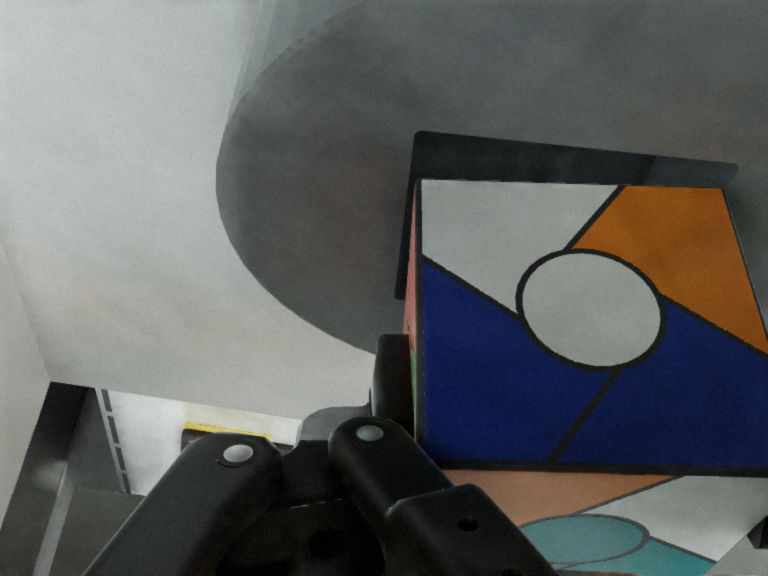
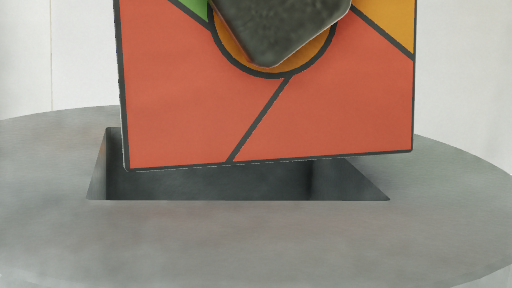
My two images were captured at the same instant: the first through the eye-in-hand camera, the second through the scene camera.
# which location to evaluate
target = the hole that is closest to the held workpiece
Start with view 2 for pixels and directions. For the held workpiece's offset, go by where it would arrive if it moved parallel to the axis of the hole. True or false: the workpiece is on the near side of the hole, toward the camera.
False

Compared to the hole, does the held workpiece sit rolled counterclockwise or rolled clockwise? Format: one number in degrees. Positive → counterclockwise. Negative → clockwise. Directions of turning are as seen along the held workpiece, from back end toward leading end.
2

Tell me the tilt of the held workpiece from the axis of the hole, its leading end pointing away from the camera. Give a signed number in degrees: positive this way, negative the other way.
-3

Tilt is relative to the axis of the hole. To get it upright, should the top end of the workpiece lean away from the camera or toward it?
toward

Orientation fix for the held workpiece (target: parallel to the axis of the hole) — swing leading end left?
Yes

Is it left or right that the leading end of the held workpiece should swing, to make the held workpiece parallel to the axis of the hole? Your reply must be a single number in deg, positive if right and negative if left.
-5

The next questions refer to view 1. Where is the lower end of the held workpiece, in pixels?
(543, 274)

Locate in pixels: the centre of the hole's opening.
(542, 241)

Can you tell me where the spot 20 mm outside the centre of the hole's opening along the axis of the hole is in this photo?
(543, 324)

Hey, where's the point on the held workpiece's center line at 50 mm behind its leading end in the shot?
(570, 500)

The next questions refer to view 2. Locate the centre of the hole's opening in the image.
(226, 157)

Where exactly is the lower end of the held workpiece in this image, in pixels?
(248, 137)

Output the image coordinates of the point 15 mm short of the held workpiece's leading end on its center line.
(246, 73)

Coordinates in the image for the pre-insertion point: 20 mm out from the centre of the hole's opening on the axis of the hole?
(231, 73)

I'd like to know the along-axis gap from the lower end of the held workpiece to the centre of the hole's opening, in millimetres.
5 mm

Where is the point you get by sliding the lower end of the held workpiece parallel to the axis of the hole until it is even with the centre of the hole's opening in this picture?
(247, 157)

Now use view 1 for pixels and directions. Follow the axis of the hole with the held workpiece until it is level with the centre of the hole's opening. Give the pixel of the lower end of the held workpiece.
(542, 255)

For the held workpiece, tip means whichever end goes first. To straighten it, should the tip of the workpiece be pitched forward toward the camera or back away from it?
The tip should be pitched forward toward the camera.

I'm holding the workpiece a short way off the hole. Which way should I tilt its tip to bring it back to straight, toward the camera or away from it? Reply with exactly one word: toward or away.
toward
